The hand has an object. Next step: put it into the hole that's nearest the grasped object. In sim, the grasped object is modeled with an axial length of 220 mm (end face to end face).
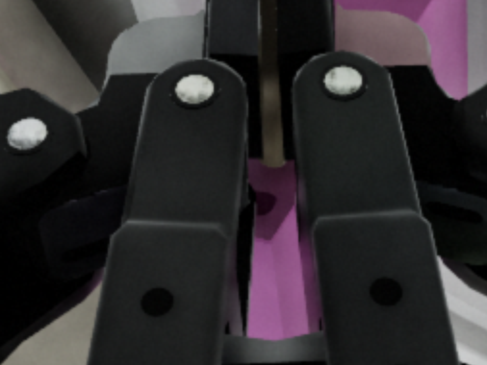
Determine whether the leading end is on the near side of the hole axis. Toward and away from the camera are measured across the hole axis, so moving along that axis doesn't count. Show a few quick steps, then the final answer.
Leading end at (273, 157), hole at (257, 203)
Gap along the axis ≈ 1.2 mm
Pushed straight in, it lands at (274, 163)
Its miss has a component of 37.4 px to the far side
Scale that way ≈ 4.13 px/mm
Offset = 37.4 / 4.13 = 9.1 mm
Answer: No

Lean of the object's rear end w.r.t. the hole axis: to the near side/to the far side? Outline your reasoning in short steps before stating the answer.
If it were straight, the object would be seen about 52° from end-on
It's seen about 39° from end-on
Its rear end leans 52 - 39 = 13° to the near side, so its leading end points to the far side
Answer: Near side

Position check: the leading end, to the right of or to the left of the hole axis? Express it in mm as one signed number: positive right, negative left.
3.3

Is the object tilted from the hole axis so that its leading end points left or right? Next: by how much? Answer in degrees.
4 degrees left

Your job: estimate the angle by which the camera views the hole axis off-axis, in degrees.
50

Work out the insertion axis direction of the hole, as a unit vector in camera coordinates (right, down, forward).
[0.08, 0.85, 0.52]

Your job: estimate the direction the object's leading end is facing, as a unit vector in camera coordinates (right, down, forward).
[-0.01, 0.72, 0.69]

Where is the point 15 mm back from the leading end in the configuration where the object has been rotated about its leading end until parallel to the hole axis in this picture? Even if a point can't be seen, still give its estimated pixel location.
(263, 79)

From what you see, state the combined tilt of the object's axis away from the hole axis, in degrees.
13
